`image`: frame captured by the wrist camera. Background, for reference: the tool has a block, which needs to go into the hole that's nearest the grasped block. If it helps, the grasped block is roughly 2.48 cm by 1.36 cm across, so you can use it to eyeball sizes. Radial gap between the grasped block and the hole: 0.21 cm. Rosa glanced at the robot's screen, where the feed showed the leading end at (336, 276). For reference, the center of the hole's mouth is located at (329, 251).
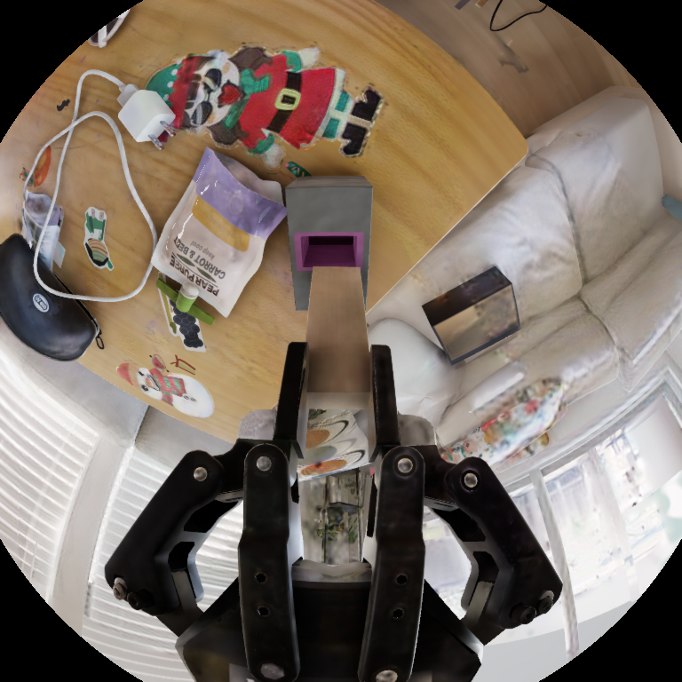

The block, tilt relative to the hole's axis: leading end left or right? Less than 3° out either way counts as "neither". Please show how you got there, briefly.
Leading end at (336, 276)
50 mm back along its center line: (336, 348)
If it were straight, that would be at (335, 335)
The difference has a component of 2.4 px right
At about 2.49 px/mm, that's 2.4 / 2.49 = 1.0 mm
Its back end leans asin(1.0 / 50) = 1° that way, so its leading end points left
=> neither
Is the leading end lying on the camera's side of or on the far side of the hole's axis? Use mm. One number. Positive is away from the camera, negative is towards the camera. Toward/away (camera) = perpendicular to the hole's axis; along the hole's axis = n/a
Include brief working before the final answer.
Leading end at (336, 276), hole at (329, 251)
Gap along the axis ≈ 2.5 mm
Pushed straight in, it lands at (336, 274)
Its miss has a component of 22.6 px away from the camera
Scale that way ≈ 1.68 px/mm
Offset = 22.6 / 1.68 = 13.5 mm
=> 13.5
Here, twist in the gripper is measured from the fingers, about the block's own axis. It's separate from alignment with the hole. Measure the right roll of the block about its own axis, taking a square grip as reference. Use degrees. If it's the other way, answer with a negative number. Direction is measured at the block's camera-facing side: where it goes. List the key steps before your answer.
Across its leading end, its midline runs from (313, 276) to (359, 277)
Square in the fingers, that would run from (313, 276) to (359, 276)
So it's rolled about 1° right
=> 1
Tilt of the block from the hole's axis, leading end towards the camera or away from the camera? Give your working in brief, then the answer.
If it were straight, the block would be seen about 27° from end-on
It's seen about 36° from end-on
Its back end leans 36 - 27 = 9° away from the camera, so its leading end points towards the camera
=> towards
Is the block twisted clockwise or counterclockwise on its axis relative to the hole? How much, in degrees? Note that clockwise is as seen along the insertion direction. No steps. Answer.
2° clockwise
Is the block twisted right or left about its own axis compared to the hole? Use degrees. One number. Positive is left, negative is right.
-2
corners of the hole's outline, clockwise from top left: (300, 236), (357, 235), (356, 267), (302, 267)
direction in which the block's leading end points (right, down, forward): [-0.01, -0.76, 0.65]
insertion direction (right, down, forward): [-0.01, -0.65, 0.76]
